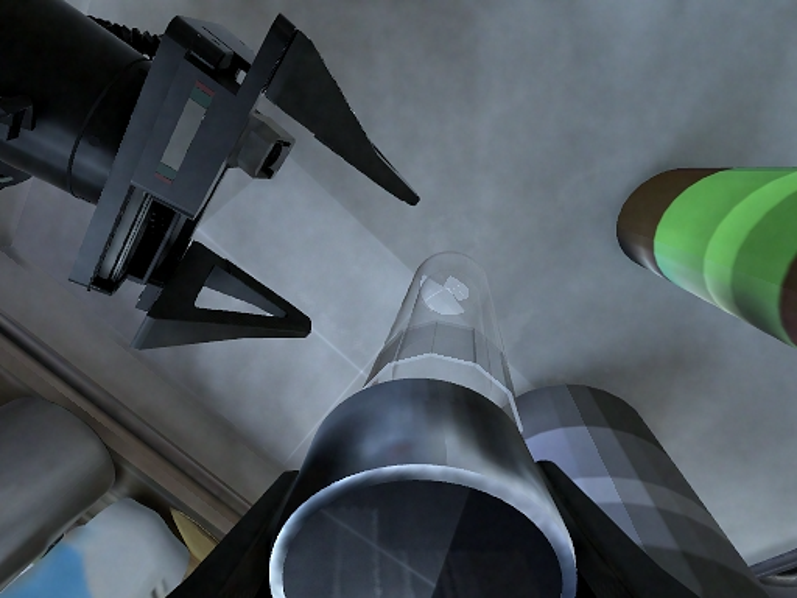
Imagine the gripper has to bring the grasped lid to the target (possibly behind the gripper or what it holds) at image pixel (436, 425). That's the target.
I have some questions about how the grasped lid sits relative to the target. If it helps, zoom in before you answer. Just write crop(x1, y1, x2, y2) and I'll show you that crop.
crop(230, 148, 680, 598)
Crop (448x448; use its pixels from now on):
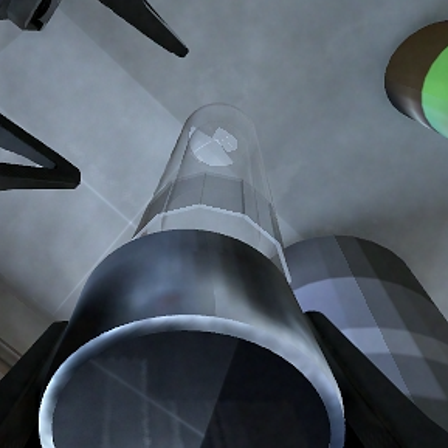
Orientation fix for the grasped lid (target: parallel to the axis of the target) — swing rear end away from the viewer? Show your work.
If it were straight, the grasped lid would be seen about 49° from end-on
It's seen about 44° from end-on
Its rear end leans 49 - 44 = 5° toward the viewer, so its leading end points away from the viewer
So: yes
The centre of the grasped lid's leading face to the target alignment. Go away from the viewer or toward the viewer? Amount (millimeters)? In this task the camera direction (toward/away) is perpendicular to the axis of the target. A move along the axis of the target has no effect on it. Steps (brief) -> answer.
Leading end at (186, 328), target at (204, 276)
Gap along the axis ≈ 24.9 mm
Pushed straight on, it lands at (194, 271)
Its miss has a component of 3.1 px toward the viewer
Scale that way ≈ 2.18 px/mm
Offset = 3.1 / 2.18 = 1.4 mm
So: 1.4 mm away
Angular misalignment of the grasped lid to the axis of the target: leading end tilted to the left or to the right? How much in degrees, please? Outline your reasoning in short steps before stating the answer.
Leading end at (186, 328)
30 mm back along its center line: (189, 438)
If it were straight, that would be at (169, 444)
The difference has a component of 19.2 px to the right
At about 4.72 px/mm, that's 19.2 / 4.72 = 4.1 mm
Its rear end leans asin(4.1 / 30) = 8° that way, so its leading end points to the left
So: 8° left
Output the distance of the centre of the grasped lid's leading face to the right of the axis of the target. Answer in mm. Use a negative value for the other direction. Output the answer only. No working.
-3.8
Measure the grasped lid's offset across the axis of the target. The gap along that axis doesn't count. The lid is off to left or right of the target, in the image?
Left
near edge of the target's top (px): (214, 205)
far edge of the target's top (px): (196, 335)
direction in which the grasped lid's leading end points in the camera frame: [0.04, -0.27, 0.96]
